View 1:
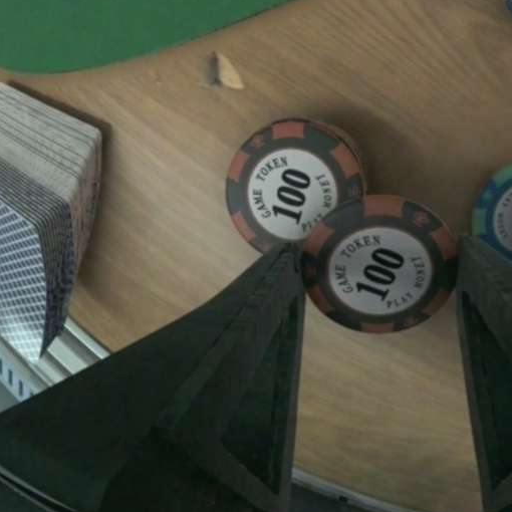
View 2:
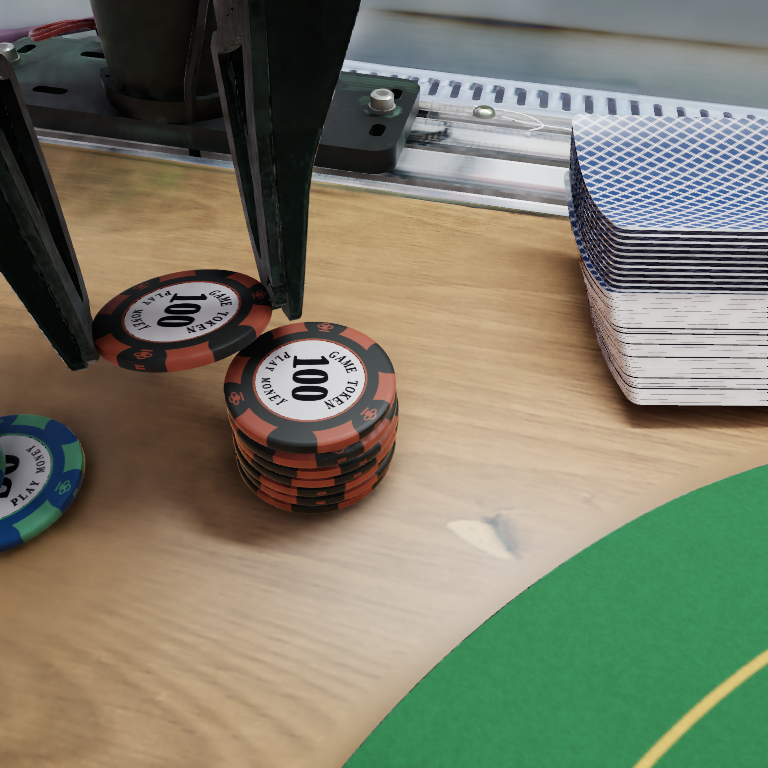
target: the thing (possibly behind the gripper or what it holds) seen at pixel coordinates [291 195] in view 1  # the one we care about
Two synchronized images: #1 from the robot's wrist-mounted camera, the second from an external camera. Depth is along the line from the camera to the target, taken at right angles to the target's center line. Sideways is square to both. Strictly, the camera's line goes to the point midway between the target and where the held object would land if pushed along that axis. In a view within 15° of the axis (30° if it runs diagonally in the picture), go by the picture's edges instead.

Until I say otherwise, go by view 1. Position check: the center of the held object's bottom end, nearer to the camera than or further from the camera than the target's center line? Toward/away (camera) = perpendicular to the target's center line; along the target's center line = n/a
further
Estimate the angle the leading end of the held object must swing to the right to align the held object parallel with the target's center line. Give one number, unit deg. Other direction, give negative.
5
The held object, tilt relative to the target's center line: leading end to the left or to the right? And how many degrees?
5 degrees left
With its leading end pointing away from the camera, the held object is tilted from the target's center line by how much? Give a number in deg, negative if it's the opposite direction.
-9
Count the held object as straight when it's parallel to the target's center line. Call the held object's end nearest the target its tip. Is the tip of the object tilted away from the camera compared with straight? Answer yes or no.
no
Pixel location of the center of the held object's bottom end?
[379, 267]
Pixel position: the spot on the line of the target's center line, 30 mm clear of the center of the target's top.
[258, 219]
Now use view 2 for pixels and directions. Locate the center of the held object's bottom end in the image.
[185, 321]
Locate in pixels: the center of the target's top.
[310, 377]
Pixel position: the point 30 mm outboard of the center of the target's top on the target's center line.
[302, 272]
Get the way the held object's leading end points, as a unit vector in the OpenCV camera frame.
[0.05, 0.79, 0.61]
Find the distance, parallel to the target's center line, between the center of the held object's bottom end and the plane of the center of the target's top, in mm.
9.5 mm
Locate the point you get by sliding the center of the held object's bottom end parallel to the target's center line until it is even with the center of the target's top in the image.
[193, 351]
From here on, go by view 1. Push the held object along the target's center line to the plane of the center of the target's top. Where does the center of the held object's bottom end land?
[379, 255]
